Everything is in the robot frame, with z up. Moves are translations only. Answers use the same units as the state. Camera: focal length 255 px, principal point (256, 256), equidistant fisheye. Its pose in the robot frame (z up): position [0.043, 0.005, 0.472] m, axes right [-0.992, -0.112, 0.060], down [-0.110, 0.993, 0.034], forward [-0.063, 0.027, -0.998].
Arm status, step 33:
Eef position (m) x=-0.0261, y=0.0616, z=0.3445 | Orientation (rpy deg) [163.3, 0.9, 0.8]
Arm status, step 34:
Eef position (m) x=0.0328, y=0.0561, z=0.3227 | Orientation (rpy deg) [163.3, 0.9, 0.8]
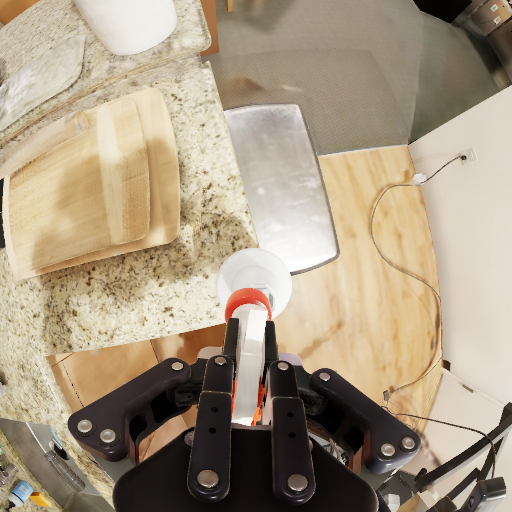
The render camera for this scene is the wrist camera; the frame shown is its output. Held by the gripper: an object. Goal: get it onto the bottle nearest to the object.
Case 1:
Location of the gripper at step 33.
x=-0.0261, y=0.0616, z=0.3445
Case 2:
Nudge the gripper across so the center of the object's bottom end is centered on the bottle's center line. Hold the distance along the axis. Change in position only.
x=-0.0091, y=-0.0025, z=0.0000
